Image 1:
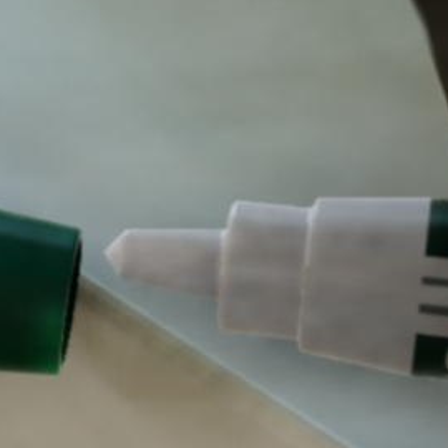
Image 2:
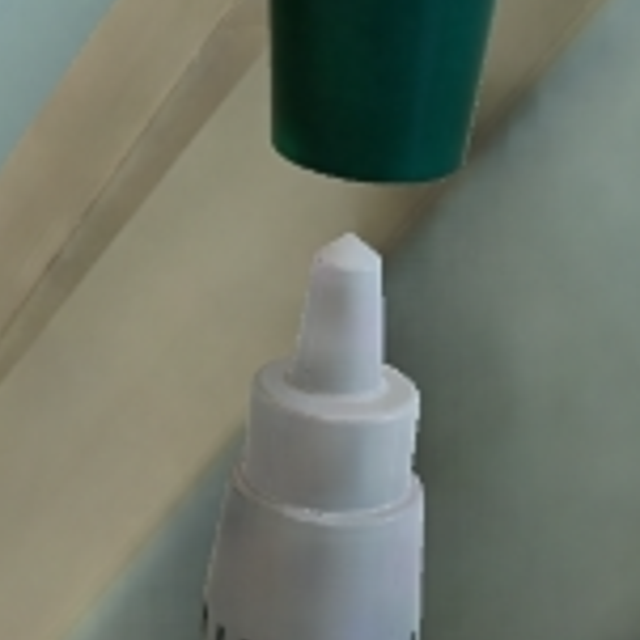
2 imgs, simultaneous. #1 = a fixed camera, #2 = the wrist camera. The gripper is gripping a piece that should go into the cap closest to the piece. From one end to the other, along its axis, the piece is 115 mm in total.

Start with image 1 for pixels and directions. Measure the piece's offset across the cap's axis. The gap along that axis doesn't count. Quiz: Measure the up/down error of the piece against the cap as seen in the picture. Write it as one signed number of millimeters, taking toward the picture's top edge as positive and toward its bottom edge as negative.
+5 mm

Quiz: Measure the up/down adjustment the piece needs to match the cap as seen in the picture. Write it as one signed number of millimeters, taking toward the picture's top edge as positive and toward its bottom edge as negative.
-5 mm

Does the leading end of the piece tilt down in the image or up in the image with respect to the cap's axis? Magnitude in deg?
Down, 2.2°

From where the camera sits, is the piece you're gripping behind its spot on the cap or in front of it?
In front

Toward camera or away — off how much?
8 mm toward the camera.

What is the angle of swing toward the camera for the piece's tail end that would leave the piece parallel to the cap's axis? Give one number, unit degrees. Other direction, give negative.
-2.0

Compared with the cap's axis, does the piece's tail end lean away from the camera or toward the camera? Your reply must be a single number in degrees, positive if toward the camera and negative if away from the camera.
2.0
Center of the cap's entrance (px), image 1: (71, 302)
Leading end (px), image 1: (103, 252)
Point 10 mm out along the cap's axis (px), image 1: (169, 317)
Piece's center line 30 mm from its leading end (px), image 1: (410, 286)
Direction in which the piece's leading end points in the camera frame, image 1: [-0.98, -0.11, 0.15]
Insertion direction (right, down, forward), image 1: [-0.98, -0.15, 0.12]
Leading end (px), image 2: (350, 231)
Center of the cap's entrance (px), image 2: (367, 151)
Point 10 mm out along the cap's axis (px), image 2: (355, 270)
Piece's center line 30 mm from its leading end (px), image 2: (313, 591)
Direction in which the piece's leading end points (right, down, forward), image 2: [0.02, -0.89, -0.46]
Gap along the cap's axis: 3 mm
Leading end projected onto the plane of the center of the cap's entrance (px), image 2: (354, 194)
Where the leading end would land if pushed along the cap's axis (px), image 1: (74, 247)
